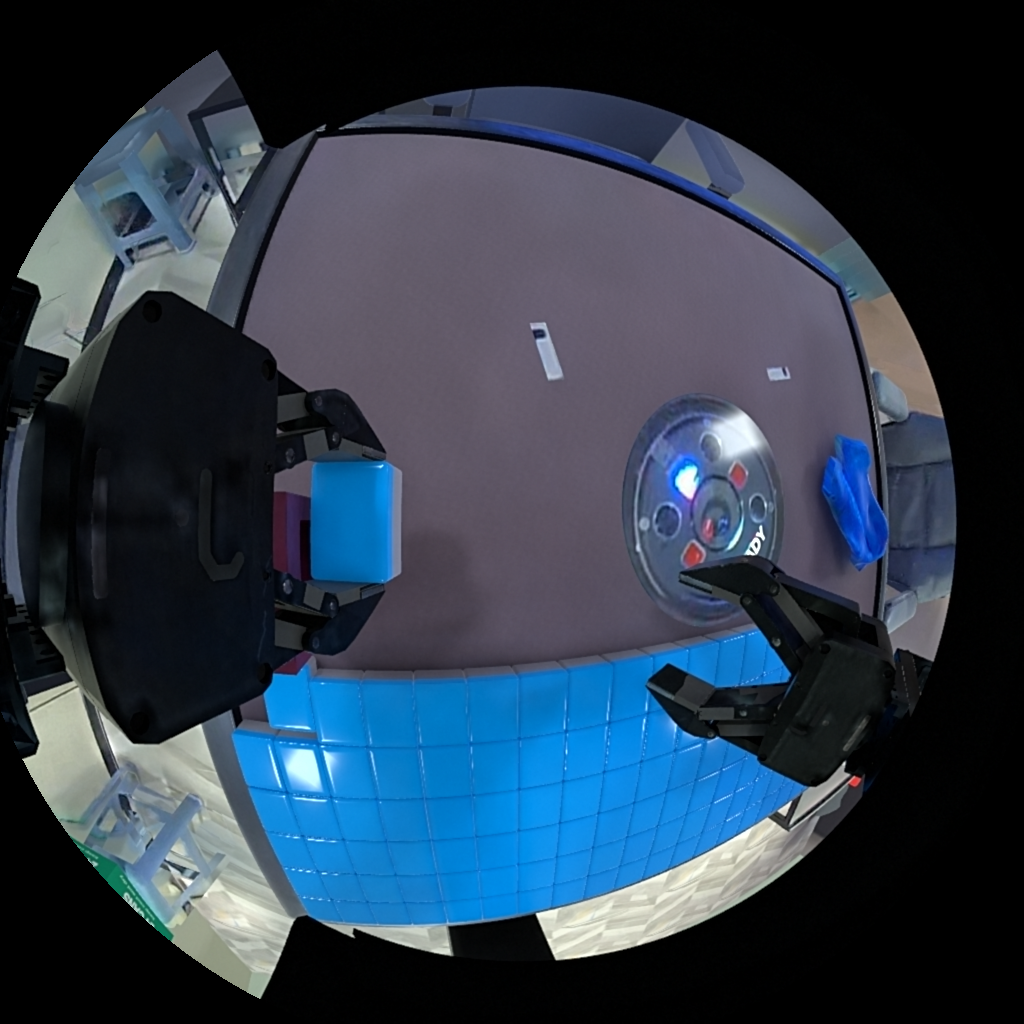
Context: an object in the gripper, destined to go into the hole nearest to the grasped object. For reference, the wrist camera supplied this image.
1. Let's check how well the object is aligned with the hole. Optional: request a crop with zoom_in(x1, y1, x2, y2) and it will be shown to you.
zoom_in(120, 320, 550, 750)
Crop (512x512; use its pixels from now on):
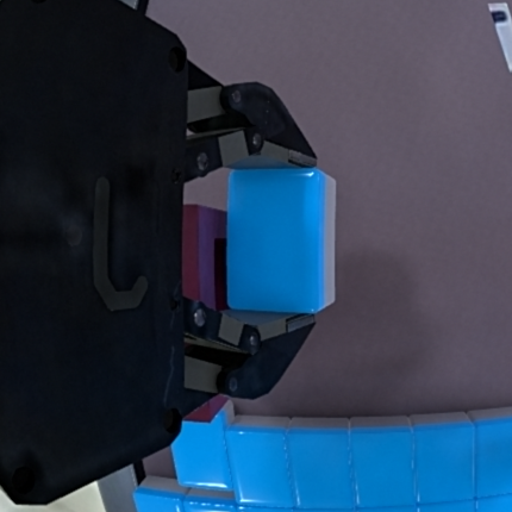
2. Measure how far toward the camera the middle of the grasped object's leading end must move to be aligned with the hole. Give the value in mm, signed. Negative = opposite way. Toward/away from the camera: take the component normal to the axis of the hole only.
-2.6
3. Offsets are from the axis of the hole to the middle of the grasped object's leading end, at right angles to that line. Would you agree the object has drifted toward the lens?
Yes
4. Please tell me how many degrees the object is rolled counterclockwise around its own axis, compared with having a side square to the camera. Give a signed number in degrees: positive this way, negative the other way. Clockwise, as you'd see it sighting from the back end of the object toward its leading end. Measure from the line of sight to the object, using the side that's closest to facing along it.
0
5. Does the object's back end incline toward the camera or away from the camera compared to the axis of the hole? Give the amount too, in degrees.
toward, 10°
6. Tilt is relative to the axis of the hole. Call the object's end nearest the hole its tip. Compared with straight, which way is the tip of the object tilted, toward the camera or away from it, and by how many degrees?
Away from the camera, 10°
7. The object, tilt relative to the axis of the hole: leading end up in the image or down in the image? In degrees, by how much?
up, 1°
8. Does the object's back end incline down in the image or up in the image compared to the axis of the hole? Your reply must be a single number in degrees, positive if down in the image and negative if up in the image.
+1
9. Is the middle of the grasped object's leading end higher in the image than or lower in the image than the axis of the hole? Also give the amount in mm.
higher, 26.0 mm
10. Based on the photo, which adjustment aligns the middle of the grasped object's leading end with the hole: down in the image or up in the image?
down
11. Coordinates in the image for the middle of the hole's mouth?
(226, 304)
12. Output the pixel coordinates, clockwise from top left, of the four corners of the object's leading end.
(228, 170), (255, 179), (254, 299), (226, 308)
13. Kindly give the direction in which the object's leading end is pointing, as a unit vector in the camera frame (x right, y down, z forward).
[-1.00, -0.01, -0.06]
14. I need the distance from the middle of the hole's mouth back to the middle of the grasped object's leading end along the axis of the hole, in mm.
7.0 mm
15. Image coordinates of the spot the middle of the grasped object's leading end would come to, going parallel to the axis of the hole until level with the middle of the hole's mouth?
(224, 239)
